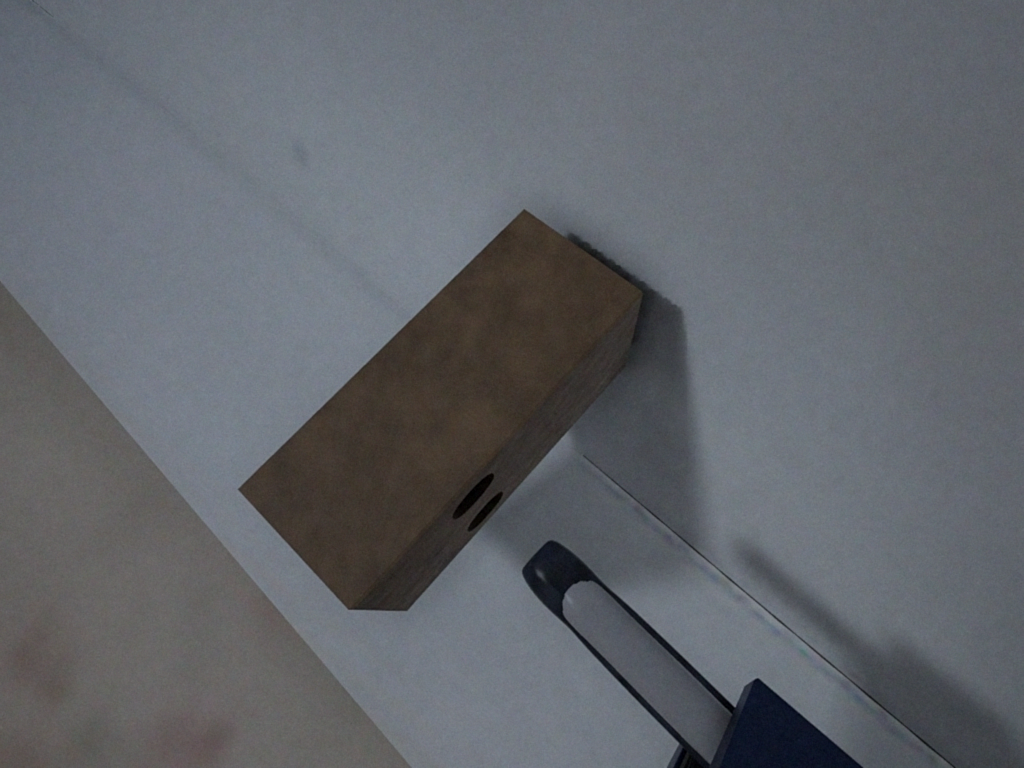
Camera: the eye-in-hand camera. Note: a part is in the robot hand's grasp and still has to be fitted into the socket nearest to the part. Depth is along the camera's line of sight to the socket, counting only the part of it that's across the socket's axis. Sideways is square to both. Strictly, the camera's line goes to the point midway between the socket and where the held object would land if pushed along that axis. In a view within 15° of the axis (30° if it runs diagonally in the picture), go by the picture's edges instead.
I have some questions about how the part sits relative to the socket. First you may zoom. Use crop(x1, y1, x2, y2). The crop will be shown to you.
crop(360, 430, 680, 750)
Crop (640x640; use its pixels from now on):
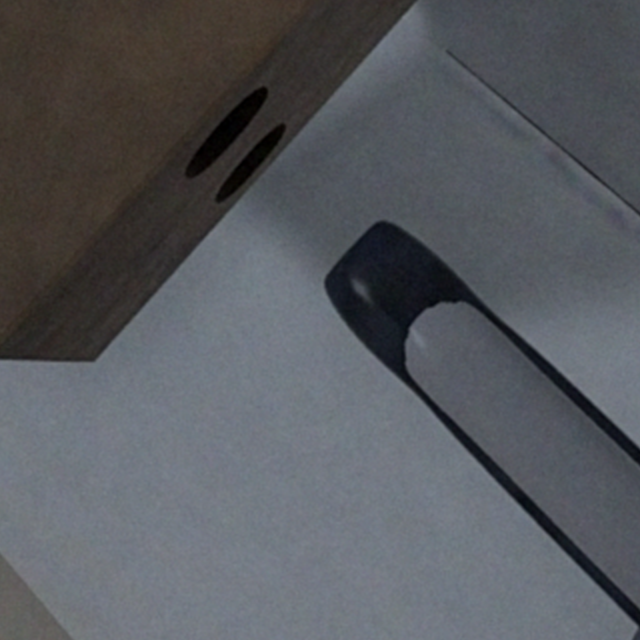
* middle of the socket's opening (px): (227, 132)
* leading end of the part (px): (352, 250)
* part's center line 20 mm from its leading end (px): (515, 412)
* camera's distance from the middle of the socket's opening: 12.1 cm
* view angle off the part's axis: 83°
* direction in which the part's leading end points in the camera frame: [-0.71, -0.62, 0.33]
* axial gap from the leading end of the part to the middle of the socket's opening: 16 mm
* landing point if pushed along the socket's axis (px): (226, 134)
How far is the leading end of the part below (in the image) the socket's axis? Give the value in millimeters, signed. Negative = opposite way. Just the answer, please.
0
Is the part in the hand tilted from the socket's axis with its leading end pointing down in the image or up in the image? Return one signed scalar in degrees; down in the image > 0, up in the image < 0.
-2
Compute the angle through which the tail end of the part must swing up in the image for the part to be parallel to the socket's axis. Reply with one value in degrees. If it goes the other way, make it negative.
2
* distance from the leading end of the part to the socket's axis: 0 mm
